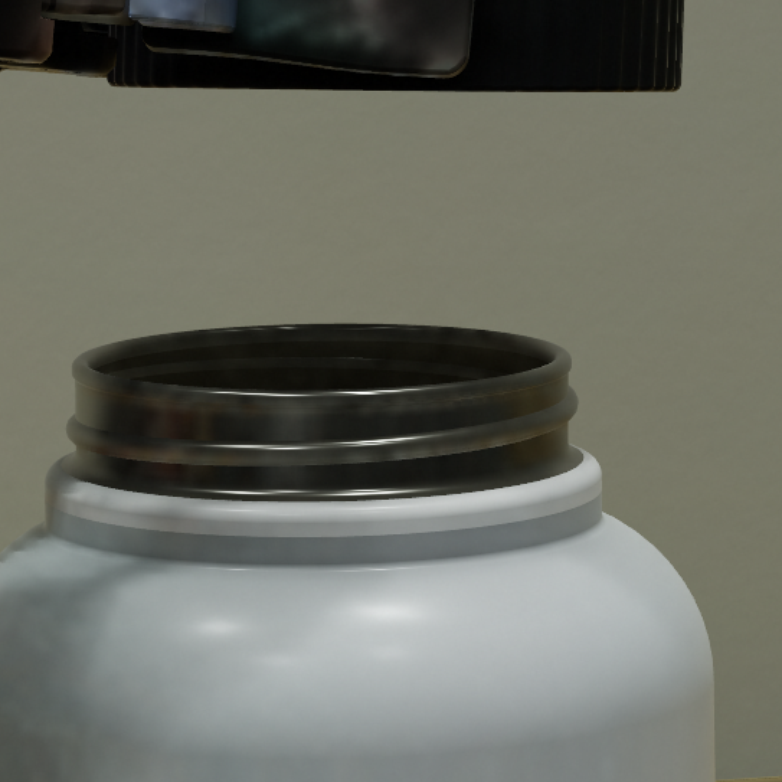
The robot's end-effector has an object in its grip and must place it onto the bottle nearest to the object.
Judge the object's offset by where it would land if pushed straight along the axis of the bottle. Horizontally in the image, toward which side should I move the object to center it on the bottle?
The left.
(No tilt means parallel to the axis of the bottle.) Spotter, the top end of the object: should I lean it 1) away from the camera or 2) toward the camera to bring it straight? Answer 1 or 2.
2
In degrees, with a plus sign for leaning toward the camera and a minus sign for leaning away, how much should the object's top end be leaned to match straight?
+4.9°
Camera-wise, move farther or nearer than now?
Nearer
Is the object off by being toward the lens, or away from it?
Away from the lens, 5.8 mm.
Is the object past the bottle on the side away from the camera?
Yes
